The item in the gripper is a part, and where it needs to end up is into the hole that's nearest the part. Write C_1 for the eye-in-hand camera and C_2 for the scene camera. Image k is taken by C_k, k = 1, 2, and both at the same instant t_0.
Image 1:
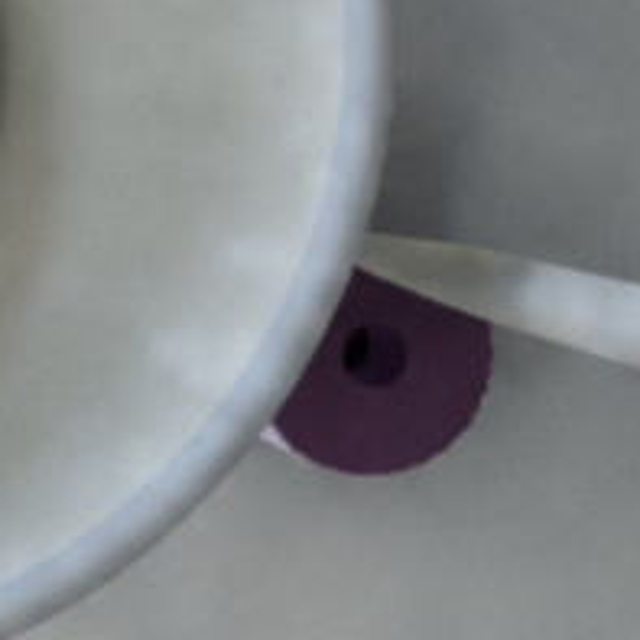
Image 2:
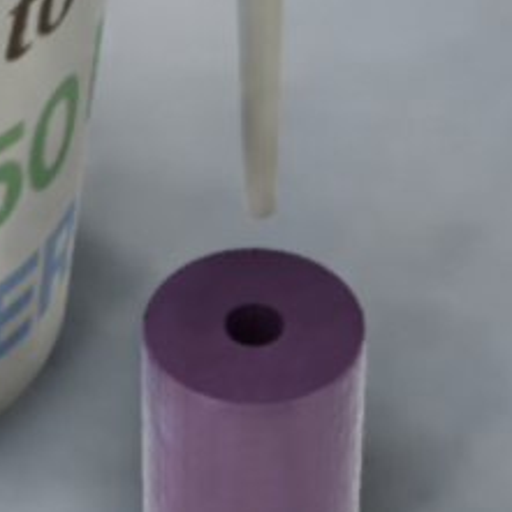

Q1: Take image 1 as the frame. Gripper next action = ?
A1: Shift the part 2 mm to the right and 10 mm toward the bottom of the picture. Then guide it straight in.
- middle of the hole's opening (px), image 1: x=375, y=355
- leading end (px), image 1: x=367, y=251
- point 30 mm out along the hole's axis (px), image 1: x=449, y=377
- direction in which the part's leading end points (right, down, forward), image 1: [-0.37, 0.00, 0.93]
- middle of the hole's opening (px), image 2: x=254, y=324
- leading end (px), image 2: x=260, y=210
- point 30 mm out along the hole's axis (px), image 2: x=258, y=103
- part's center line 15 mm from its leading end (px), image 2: x=260, y=102
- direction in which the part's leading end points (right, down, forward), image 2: [0.00, 0.69, 0.72]
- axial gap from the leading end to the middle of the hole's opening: 6 mm
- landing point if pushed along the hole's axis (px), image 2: x=259, y=254
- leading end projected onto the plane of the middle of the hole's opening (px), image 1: x=353, y=249
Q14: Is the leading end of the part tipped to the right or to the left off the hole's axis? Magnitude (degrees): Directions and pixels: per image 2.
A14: right, 1°
